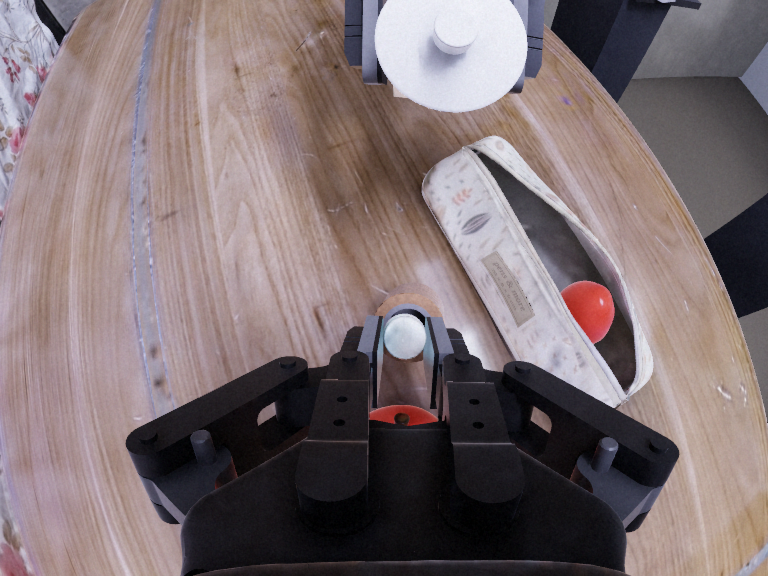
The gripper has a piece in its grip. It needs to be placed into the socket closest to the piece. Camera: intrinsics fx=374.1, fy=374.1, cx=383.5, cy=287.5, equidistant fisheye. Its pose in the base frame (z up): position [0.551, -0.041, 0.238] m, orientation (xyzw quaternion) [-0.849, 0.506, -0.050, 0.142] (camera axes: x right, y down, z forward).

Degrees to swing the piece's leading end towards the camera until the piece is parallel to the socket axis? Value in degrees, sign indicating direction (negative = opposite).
15

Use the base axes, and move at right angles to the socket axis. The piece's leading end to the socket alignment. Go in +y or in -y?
-y

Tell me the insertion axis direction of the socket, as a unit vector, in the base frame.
[0.43, 0.13, -0.89]

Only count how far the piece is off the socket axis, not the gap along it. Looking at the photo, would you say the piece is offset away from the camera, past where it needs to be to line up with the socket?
No

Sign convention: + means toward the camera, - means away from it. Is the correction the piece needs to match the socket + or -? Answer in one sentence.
The correction is -.

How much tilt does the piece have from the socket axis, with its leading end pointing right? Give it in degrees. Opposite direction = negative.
-2

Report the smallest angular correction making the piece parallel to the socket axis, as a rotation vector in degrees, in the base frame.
[1, -15, -2]

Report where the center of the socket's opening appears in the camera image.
(408, 329)

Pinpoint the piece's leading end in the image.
(404, 335)

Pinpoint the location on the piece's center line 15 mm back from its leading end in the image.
(404, 337)

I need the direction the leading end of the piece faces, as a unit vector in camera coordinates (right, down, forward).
[0.04, 0.07, 1.00]

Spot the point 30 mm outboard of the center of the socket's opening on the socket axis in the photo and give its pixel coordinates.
(401, 349)

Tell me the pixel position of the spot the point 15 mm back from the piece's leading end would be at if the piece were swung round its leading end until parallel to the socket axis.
(400, 346)

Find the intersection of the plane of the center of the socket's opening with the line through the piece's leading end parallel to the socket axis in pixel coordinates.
(407, 325)

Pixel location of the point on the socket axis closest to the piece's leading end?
(405, 338)
